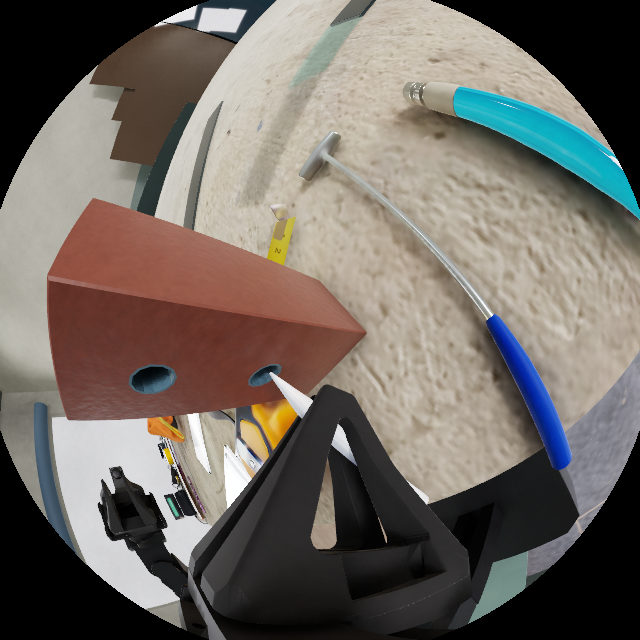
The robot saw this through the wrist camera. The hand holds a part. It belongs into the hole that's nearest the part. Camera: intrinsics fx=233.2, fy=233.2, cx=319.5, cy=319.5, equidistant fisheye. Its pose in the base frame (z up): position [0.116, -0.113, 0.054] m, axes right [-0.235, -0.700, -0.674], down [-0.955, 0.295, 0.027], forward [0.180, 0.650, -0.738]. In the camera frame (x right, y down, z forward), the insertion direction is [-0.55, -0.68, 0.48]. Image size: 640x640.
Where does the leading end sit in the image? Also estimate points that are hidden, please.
[270, 372]
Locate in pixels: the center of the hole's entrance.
[265, 375]
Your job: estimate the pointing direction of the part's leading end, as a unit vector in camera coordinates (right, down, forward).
[-0.72, -0.68, 0.15]
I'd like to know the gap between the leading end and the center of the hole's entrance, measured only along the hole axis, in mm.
1.3
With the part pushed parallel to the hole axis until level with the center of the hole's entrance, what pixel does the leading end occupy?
[268, 370]
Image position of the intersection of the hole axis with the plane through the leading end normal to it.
[266, 378]
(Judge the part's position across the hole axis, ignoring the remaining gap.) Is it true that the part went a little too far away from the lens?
No
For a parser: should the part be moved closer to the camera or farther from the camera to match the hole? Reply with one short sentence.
It should be moved farther from the camera.
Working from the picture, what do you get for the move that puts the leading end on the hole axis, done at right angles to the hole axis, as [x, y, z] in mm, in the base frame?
[-1.8, 3.1, 0.0]
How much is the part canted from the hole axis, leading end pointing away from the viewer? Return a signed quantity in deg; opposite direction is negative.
-16
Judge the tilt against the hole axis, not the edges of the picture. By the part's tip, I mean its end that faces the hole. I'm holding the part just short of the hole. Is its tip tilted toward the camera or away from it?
Toward the camera.
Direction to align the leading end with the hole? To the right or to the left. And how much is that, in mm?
2.2 mm left
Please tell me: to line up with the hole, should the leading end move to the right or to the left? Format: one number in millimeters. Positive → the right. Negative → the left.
-2.2
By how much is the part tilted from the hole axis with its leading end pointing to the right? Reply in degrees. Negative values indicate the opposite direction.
-14
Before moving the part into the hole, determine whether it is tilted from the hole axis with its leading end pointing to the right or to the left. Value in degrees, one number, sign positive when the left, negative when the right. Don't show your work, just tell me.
14
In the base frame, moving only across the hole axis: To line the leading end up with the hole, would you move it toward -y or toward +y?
+y
